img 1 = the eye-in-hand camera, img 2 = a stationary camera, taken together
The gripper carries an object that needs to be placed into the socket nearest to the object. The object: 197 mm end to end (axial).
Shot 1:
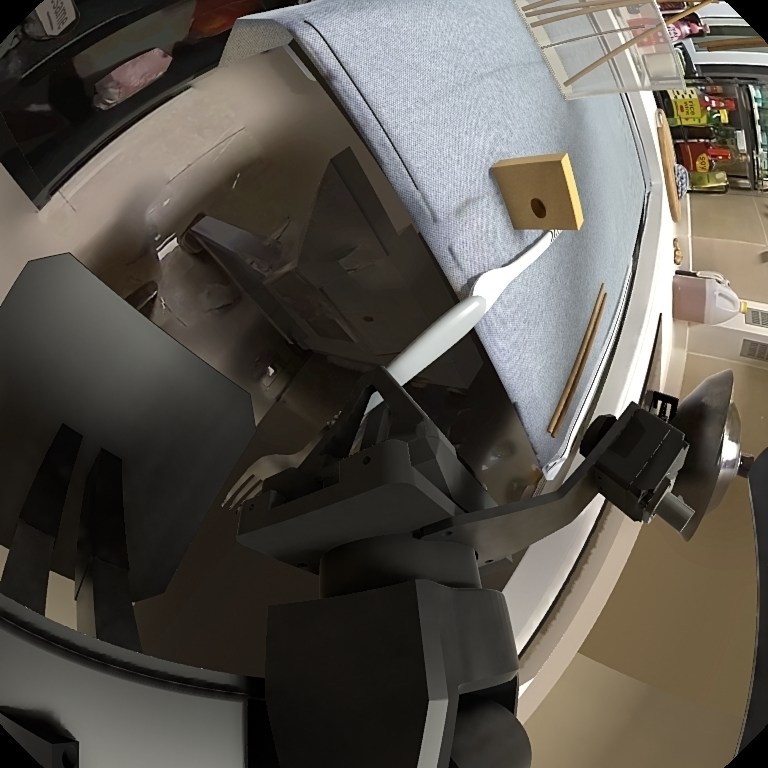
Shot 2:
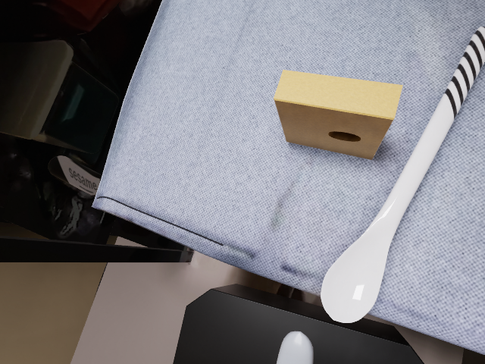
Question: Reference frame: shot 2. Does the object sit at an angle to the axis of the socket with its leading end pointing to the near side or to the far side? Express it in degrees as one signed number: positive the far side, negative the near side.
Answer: -24.1
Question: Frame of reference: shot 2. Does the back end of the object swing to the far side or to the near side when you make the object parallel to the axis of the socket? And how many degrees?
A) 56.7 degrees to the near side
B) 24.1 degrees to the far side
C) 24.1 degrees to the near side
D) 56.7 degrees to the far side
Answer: C
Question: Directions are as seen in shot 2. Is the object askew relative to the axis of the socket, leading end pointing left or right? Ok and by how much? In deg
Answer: 5.1 degrees left
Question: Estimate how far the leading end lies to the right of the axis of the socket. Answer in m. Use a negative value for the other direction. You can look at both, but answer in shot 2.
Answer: 0.005
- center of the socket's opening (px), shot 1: [538, 208]
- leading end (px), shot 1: [485, 298]
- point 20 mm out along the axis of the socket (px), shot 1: [529, 221]
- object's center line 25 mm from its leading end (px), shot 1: [451, 327]
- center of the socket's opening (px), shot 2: [344, 136]
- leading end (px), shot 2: [300, 332]
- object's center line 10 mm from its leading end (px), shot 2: [297, 350]
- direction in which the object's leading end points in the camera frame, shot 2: [0.10, -0.97, -0.21]
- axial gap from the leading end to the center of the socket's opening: 0.100 m
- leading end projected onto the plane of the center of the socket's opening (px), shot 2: [353, 137]
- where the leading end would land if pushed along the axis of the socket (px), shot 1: [542, 214]
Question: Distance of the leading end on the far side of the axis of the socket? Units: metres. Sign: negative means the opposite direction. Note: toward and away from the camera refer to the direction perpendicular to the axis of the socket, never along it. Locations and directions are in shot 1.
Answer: 0.002
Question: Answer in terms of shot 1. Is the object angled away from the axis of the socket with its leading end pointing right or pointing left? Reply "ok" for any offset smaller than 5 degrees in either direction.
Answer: right
